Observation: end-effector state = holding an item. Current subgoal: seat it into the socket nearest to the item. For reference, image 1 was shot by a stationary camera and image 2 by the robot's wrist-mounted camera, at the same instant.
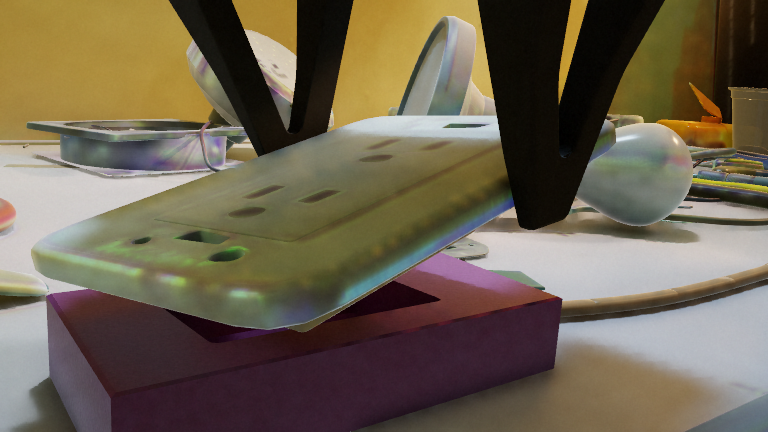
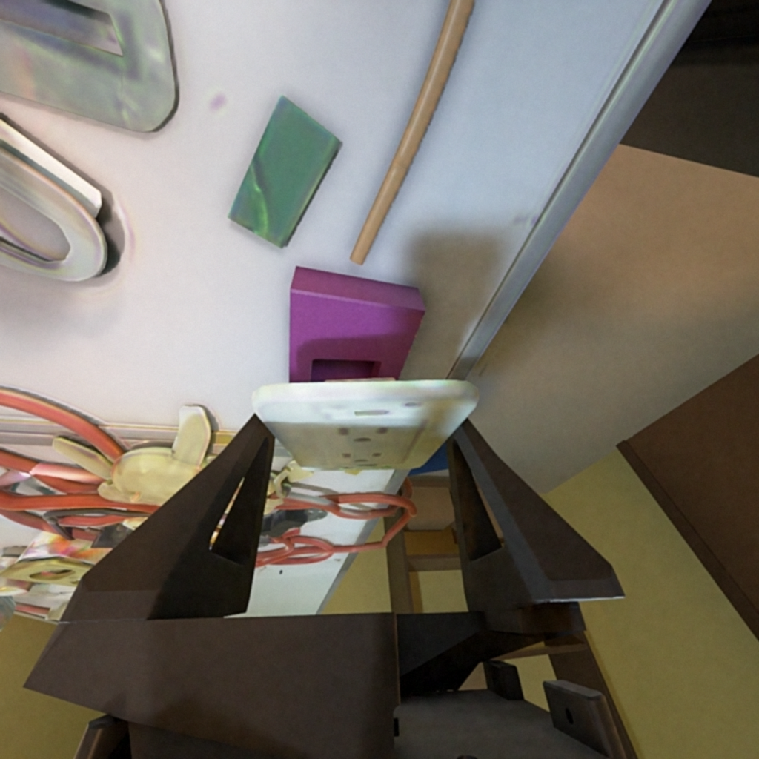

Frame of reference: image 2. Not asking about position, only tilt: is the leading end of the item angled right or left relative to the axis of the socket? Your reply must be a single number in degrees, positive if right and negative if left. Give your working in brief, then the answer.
Leading end at [359, 404]
20 mm back along its center line: [358, 440]
If it were straight, that would be at [361, 436]
The difference has a component of 2.3 px left
At about 2.0 px/mm, that's 2.3 / 2.0 = 1.2 mm
Its rear end leans asin(1.2 / 20) = 3° that way, so its leading end points right
So: 3

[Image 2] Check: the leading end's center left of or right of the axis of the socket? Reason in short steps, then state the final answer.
Leading end at [359, 404], socket at [339, 398]
Gap along the axis ≈ 9.6 mm
Pushed straight in, it lands at [359, 391]
Its miss has a component of 20.2 px right
Scale that way ≈ 1.76 px/mm
Offset = 20.2 / 1.76 = 11.5 mm
So: Right

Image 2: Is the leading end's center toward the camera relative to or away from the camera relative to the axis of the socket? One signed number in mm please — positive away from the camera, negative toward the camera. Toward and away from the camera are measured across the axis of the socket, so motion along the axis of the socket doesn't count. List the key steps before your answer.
Image 2: leading end at [359, 404], socket at [339, 398]
Image 1: leading end at [349, 267], socket at [298, 297]
Let g be the gap along the axis, d the offset away from image 2's camera, and s the offset to the right in image 2
s ≈ 11.5 mm
In image 2 it looks 3.0 mm out along the axis: 0.77 g + 0.64 d - 0.03 s = 3.0
In image 1 it looks 7.5 mm out along the axis: 0.94 g - 0.2 d - 0.26 s = 7.5
Solving: g = 9.8 mm, d = -6.5 mm
So: -6.5

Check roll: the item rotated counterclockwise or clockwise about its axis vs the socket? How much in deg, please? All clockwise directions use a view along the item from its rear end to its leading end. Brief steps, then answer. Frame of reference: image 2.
Across its leading end, its midline runs from [329, 404] to [390, 405]
Matched to the socket, that would run from [329, 401] to [389, 407]
So it's rolled about 11° counterclockwise
So: Counterclockwise, 11°

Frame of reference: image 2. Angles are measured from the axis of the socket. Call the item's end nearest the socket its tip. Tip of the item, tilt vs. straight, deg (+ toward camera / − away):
14°
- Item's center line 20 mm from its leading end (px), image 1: [335, 189]
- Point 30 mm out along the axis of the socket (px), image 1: [303, 179]
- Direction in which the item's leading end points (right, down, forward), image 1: [0.15, 0.93, 0.33]
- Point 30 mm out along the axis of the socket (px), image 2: [338, 444]
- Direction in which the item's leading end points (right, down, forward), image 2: [0.00, -0.87, 0.49]
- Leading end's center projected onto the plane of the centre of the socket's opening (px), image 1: [347, 305]

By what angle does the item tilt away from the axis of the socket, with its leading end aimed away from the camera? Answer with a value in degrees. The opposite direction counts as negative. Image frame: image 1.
7

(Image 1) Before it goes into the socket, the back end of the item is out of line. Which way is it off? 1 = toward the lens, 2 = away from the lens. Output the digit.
1

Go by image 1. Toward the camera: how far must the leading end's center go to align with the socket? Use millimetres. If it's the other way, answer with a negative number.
-4.6
